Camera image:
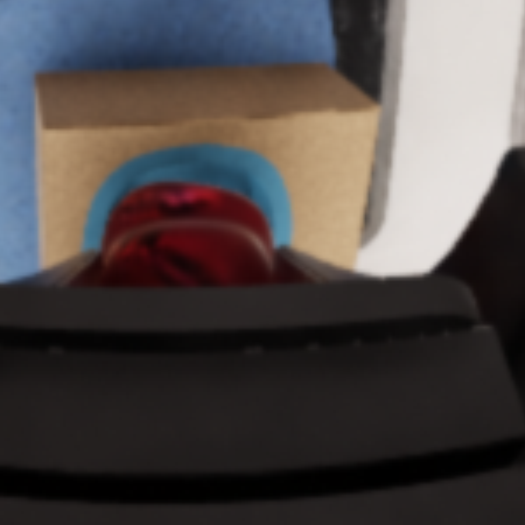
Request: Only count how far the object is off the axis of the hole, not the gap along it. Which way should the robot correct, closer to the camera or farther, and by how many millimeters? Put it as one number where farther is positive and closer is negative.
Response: +3.7 mm
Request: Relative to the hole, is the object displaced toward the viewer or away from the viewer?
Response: Toward the viewer
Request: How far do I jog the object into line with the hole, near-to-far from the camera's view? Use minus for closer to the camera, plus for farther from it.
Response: +3.7 mm
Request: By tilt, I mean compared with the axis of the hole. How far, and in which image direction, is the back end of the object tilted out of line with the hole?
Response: 15° to the left
